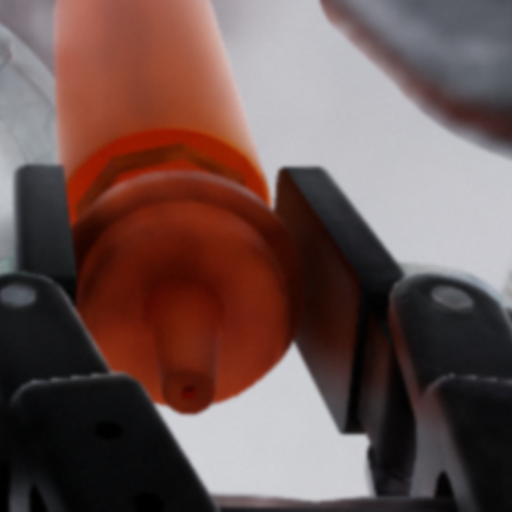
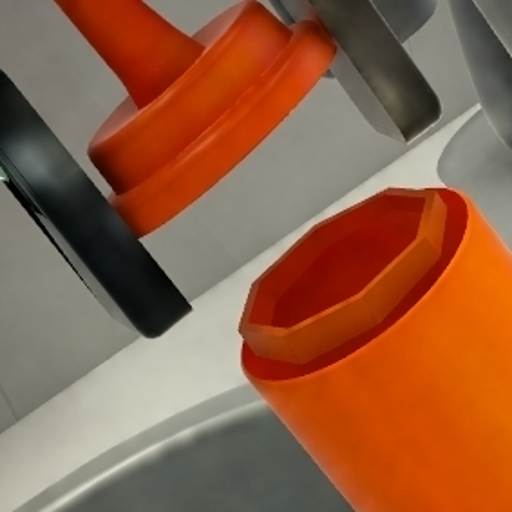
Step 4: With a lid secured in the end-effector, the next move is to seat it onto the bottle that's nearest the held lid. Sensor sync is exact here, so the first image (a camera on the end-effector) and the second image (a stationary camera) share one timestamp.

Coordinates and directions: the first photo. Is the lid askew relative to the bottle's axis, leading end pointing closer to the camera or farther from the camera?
Farther
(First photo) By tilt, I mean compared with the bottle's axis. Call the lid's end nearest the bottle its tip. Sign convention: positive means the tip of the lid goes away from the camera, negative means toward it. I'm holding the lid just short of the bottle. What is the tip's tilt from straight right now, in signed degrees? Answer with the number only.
13
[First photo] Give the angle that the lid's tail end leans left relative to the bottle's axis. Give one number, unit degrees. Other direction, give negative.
1
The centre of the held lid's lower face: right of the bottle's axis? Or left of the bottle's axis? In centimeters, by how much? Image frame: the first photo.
Left, 0.05 cm
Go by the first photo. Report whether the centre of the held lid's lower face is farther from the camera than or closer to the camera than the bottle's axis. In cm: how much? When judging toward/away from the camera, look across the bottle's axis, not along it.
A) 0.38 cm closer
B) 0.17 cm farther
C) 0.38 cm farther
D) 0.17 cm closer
A
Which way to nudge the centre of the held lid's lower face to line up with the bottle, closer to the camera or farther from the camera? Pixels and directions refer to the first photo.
Farther
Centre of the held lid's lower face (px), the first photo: (177, 281)
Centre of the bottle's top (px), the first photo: (166, 230)
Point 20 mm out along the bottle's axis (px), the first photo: (188, 306)
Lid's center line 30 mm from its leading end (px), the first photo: (202, 386)
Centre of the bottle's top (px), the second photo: (335, 261)
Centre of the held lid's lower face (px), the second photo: (234, 146)
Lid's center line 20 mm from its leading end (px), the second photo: (126, 22)
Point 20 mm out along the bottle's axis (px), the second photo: (246, 134)
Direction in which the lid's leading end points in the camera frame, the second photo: [0.65, 0.74, 0.19]
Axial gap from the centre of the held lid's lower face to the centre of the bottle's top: 1.85 cm
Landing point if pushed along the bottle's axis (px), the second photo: (317, 262)
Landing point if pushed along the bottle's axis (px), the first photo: (157, 212)
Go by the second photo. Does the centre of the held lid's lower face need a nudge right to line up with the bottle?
Yes
